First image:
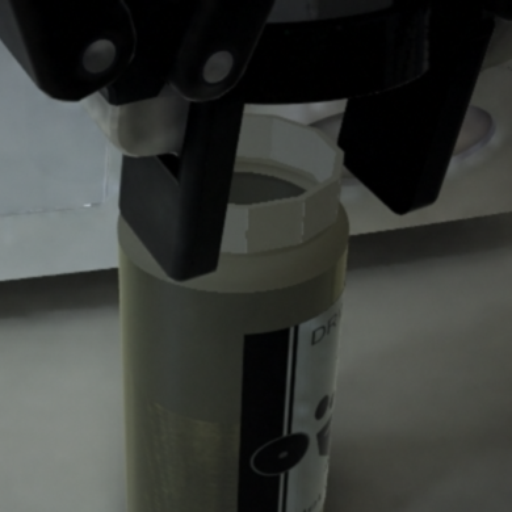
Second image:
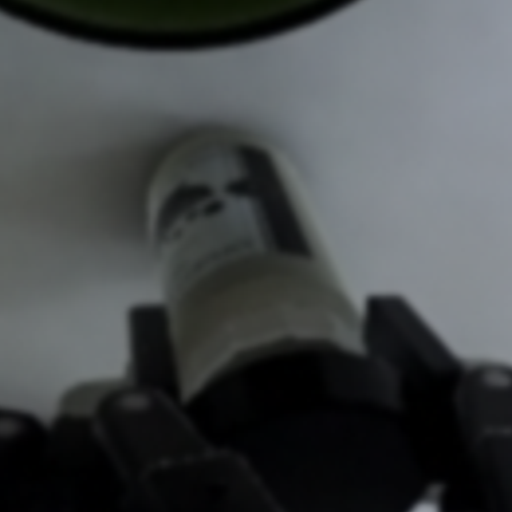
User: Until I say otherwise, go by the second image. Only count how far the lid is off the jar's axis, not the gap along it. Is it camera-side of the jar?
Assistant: Yes.

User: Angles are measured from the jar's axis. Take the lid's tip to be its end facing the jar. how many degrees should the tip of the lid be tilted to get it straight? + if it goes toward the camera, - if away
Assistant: -7°

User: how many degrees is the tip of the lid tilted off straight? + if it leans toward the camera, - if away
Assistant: +7°

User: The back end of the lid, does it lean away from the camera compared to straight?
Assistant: Yes

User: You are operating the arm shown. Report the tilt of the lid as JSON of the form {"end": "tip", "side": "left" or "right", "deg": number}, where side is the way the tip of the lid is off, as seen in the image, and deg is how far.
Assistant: {"end": "tip", "side": "right", "deg": 2}

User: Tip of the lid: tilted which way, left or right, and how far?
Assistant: 2° to the right
